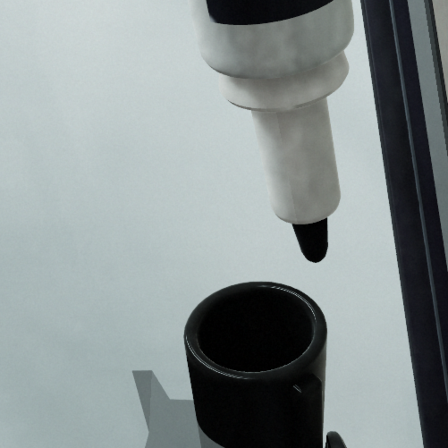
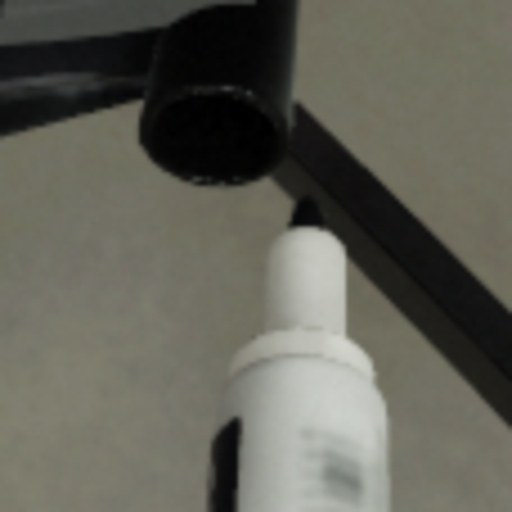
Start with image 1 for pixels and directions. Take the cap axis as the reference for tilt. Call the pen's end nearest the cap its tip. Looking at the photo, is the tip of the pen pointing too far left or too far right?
It's pointing too far right.

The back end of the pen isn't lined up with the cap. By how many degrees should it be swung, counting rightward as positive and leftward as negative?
+7.7°

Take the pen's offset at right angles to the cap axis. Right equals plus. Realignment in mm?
-7 mm

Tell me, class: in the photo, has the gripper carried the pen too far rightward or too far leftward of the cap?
It has carried it too far rightward.

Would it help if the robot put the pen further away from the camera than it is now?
No

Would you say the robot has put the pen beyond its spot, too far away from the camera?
Yes

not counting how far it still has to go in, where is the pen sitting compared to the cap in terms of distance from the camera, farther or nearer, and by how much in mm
farther, 10 mm
